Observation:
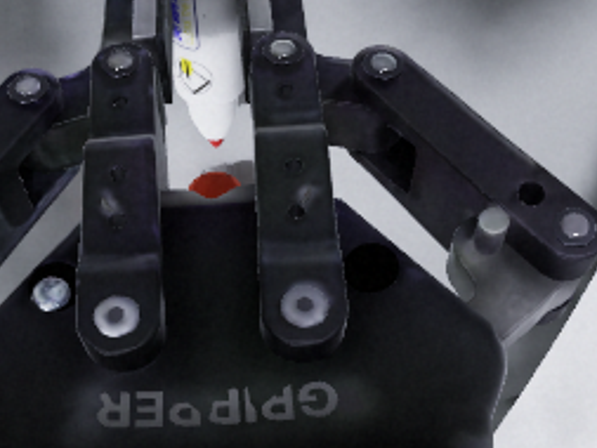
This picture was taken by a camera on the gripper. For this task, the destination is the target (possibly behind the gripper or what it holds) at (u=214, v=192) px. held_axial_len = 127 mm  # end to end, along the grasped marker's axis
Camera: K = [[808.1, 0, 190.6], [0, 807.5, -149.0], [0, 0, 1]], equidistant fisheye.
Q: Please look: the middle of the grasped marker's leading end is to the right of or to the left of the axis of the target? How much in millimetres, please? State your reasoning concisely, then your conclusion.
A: Leading end at (216, 146), target at (214, 192)
Gap along the axis ≈ 25.7 mm
Pushed straight in, it lands at (220, 198)
Its miss has a component of 5.7 px to the right
Scale that way ≈ 3.23 px/mm
Offset = 5.7 / 3.23 = 1.8 mm
Answer: Right, 1.8 mm

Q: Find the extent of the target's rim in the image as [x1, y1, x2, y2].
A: [191, 174, 238, 211]

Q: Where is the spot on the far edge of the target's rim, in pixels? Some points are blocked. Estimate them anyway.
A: (213, 174)

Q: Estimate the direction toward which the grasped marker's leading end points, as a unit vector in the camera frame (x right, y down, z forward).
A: [0.08, 0.86, 0.50]

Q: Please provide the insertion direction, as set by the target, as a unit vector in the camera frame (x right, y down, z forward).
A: [0.07, 0.87, 0.49]

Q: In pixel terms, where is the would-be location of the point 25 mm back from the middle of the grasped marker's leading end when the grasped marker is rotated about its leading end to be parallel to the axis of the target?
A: (212, 87)
